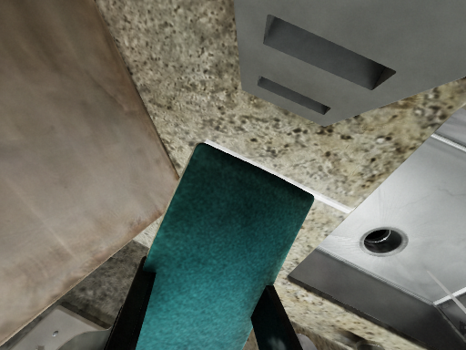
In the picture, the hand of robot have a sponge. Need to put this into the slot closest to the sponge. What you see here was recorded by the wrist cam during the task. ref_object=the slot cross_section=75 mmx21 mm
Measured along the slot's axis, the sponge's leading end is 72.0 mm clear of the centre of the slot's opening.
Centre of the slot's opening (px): x=324, y=56
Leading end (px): x=262, y=169
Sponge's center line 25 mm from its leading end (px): x=242, y=211
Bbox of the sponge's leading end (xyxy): [198, 139, 312, 191]
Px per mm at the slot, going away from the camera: 1.4
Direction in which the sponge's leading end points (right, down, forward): [0.41, -0.91, -0.07]
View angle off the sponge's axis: 87 deg
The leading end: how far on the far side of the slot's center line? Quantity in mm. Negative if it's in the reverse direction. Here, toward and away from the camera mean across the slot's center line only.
-18.4
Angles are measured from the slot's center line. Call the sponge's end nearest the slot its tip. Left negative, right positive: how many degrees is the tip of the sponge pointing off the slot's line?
-2°
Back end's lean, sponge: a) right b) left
a
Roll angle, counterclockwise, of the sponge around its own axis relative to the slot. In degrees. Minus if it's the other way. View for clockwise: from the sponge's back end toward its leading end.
-22
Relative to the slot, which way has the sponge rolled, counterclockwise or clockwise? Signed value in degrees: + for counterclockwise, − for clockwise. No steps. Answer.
-22
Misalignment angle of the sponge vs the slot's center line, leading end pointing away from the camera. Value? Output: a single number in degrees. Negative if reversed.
6
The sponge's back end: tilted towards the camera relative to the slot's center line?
Yes
